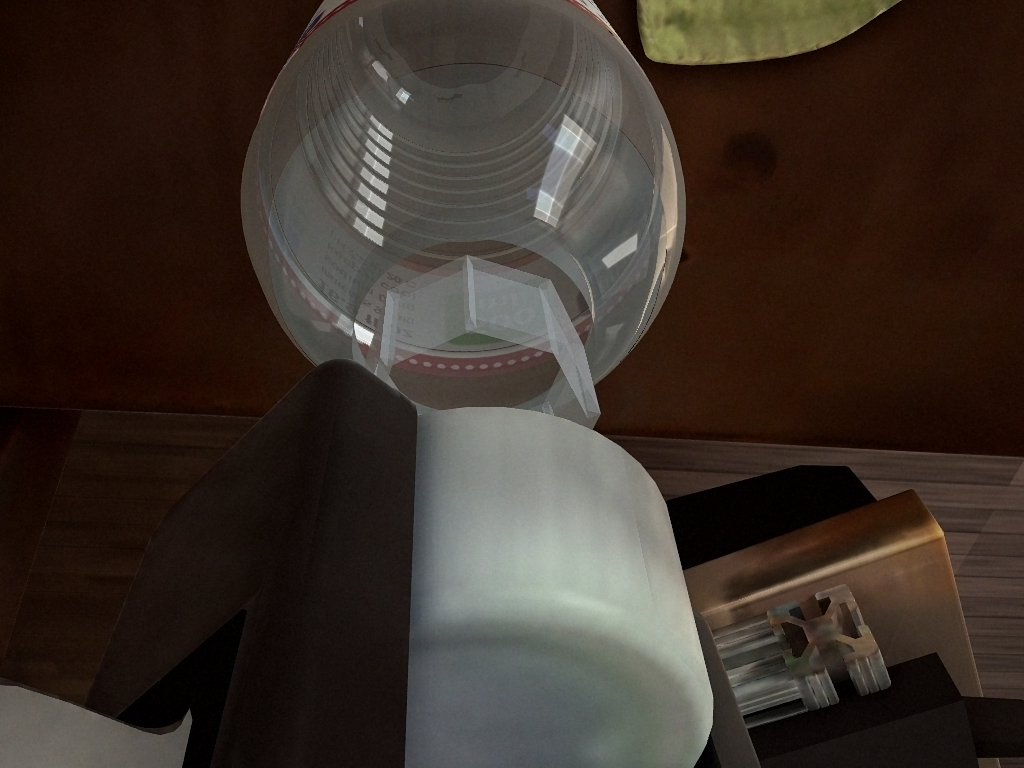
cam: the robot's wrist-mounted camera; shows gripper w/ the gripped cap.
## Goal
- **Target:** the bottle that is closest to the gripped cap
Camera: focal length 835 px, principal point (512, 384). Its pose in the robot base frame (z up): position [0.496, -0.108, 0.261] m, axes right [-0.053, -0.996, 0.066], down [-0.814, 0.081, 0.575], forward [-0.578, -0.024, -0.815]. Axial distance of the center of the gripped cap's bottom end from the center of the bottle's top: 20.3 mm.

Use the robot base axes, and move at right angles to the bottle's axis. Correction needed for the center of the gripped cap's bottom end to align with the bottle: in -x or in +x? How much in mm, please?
-x, 2.7 mm
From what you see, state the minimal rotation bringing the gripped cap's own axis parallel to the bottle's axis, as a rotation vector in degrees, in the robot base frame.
[1, 1, 0]
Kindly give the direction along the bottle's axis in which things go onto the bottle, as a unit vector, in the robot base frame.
[0.00, 0.00, -1.00]
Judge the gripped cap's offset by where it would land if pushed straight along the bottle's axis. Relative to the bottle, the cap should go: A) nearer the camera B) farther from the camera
B
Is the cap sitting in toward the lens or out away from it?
in
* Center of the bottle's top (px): (477, 422)
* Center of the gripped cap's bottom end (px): (481, 553)
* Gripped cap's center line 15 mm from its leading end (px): (486, 728)
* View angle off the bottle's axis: 38 degrees
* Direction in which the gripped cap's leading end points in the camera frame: [-0.05, -0.59, 0.80]
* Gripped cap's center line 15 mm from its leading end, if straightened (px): (490, 725)
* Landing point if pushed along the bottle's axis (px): (474, 401)
